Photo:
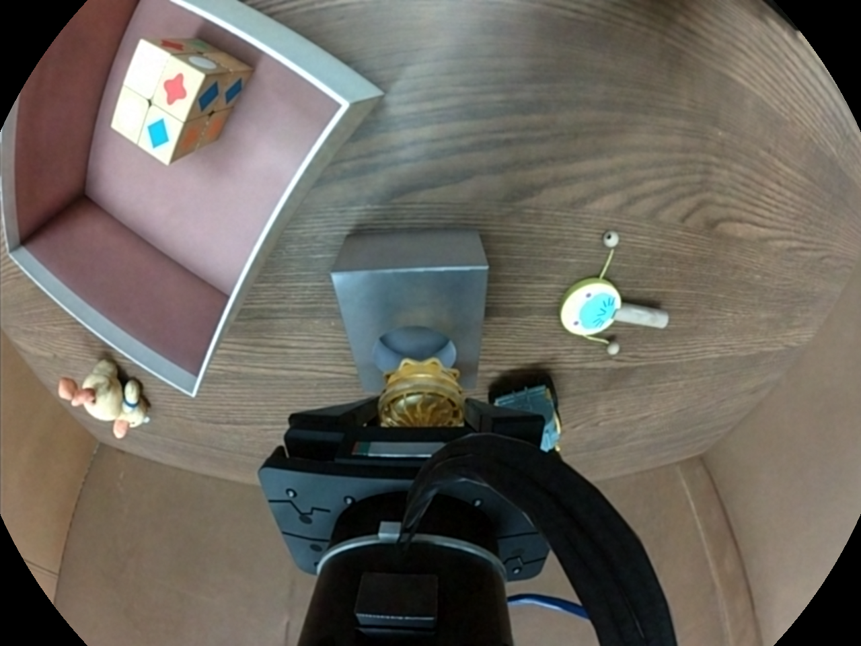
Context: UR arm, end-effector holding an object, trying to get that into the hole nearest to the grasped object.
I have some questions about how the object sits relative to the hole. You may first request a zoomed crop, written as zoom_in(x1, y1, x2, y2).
zoom_in(350, 310, 510, 470)
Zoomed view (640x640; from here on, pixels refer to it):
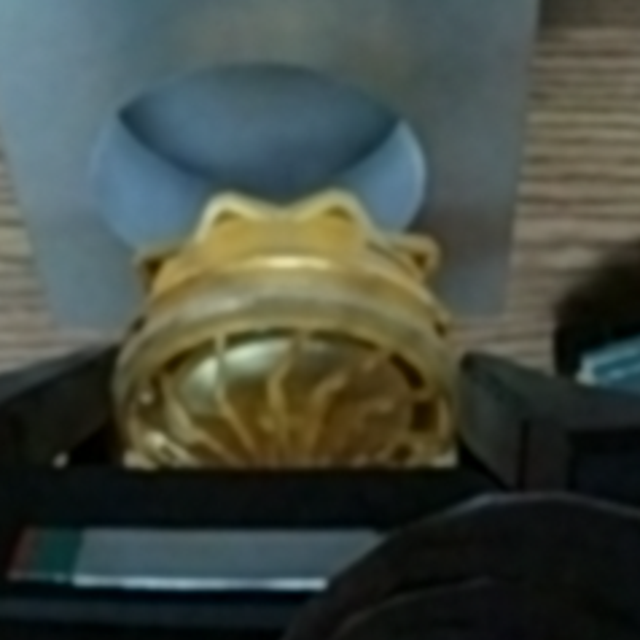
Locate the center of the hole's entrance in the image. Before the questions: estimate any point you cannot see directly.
x=257, y=185
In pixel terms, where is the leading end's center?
x=290, y=304
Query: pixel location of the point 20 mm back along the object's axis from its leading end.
x=289, y=405
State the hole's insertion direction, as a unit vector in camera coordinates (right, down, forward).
[-0.01, -0.67, 0.74]
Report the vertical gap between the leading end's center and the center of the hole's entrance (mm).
16.0
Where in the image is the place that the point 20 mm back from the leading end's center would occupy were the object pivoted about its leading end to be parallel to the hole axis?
x=289, y=413
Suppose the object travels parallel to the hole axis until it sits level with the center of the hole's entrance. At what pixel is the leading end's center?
x=290, y=226
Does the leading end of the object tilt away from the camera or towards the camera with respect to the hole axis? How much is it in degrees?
5.2° away
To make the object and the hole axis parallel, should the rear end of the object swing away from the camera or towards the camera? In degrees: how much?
5.2° away
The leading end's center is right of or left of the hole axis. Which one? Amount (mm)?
5.4 mm right
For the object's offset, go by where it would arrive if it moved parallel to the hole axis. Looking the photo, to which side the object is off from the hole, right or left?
Right
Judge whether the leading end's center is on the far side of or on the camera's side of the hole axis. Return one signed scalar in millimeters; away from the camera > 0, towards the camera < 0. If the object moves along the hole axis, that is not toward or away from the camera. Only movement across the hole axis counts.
9.7
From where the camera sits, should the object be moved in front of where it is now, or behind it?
in front
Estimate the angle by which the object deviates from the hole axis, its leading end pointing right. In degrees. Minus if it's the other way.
0.3
